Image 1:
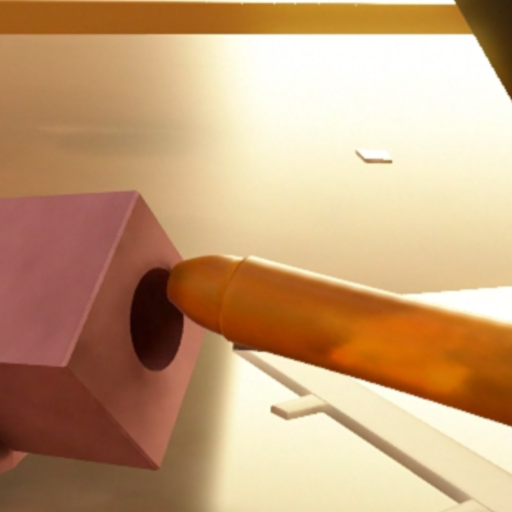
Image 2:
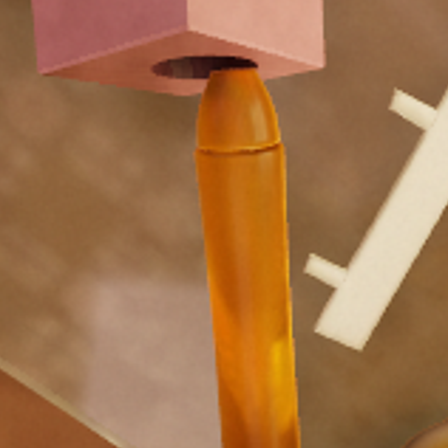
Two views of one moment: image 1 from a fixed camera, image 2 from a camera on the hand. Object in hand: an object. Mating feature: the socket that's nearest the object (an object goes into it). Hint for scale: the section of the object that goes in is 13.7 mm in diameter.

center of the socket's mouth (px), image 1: (158,319)
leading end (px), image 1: (175,281)
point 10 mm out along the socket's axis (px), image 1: (213,321)
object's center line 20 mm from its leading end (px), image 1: (291,313)
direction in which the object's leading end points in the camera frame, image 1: [-0.85, -0.23, 0.47]
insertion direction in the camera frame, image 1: [-0.84, 0.01, 0.55]
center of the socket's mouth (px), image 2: (204,68)
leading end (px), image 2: (233,69)
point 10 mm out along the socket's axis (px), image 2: (208,133)
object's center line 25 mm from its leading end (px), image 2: (245,230)
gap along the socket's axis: 2 mm
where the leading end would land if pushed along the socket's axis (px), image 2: (232,59)
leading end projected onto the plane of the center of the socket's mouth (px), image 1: (167,281)

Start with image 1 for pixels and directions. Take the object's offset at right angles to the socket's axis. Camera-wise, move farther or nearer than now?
Nearer

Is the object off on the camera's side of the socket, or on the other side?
the other side

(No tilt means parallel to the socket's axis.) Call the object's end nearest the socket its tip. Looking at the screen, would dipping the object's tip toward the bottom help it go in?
Yes

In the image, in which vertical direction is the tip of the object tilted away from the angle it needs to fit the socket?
Up

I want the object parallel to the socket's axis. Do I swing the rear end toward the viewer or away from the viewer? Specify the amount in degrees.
toward, 5°

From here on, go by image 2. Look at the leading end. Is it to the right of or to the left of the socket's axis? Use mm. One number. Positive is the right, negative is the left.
4

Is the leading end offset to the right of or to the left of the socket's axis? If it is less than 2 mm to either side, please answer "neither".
right
